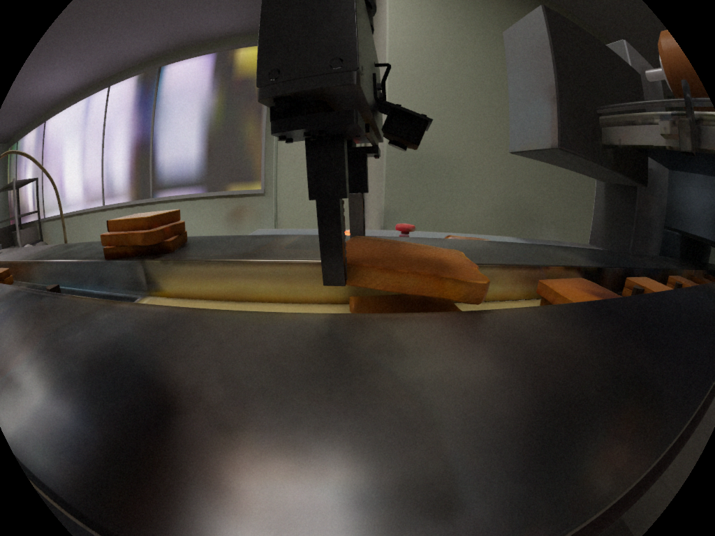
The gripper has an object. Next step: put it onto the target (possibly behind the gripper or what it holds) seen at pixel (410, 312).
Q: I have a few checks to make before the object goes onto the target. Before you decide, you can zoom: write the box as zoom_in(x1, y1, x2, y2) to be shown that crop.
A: zoom_in(220, 180, 510, 470)
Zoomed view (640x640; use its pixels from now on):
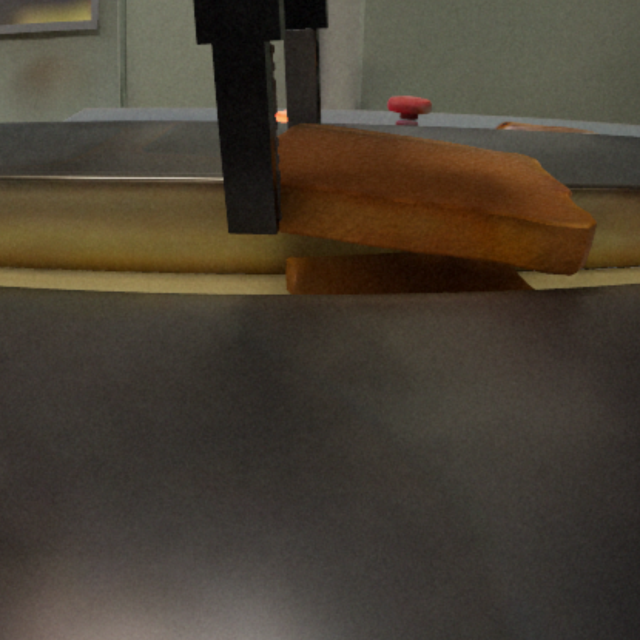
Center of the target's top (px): (420, 291)
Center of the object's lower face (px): (414, 206)
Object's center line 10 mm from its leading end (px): (419, 174)
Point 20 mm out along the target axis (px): (427, 232)
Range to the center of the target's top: 19.0 cm
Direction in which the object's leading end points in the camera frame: [-0.09, 0.94, 0.32]
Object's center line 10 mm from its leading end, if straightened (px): (417, 174)
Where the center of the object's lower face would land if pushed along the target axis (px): (405, 291)
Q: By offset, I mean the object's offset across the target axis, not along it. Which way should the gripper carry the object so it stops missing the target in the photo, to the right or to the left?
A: It should carry it to the right.
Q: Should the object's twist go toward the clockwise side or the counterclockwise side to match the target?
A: counterclockwise
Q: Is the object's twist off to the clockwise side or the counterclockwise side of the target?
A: clockwise
